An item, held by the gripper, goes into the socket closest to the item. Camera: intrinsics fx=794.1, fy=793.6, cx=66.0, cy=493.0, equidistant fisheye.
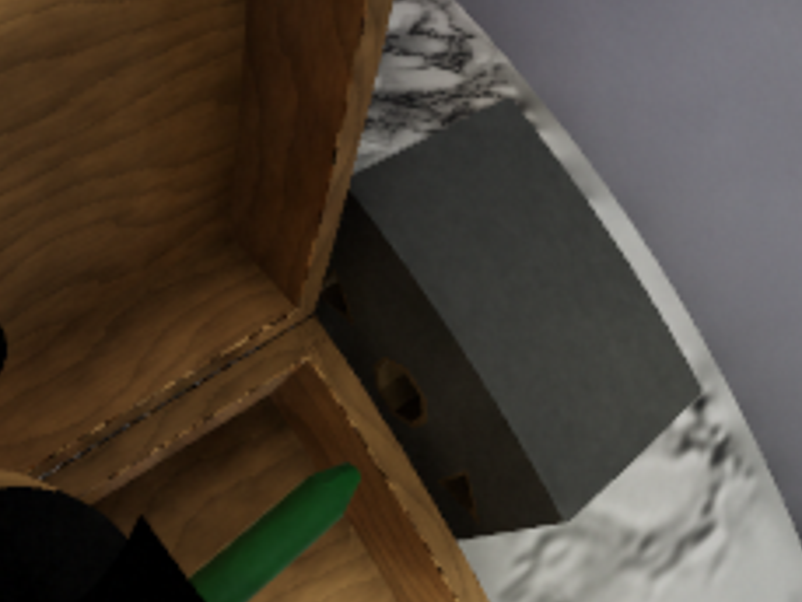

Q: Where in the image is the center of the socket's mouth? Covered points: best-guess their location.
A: (399, 393)

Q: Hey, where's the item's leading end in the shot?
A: (352, 470)

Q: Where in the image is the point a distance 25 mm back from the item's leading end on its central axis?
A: (250, 561)

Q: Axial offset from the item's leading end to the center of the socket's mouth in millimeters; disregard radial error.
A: 15.5 mm

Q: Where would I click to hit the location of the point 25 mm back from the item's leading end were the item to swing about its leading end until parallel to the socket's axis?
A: (235, 551)

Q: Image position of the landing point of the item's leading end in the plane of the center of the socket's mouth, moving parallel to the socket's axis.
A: (417, 425)

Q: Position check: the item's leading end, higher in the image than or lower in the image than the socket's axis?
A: Lower

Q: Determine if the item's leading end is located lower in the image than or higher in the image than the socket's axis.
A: Lower

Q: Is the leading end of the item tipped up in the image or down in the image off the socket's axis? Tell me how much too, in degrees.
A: Up, 6°

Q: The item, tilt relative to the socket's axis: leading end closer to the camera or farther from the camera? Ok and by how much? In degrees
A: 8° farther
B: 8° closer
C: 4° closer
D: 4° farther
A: A

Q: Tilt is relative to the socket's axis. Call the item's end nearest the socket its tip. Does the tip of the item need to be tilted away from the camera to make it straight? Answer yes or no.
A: no
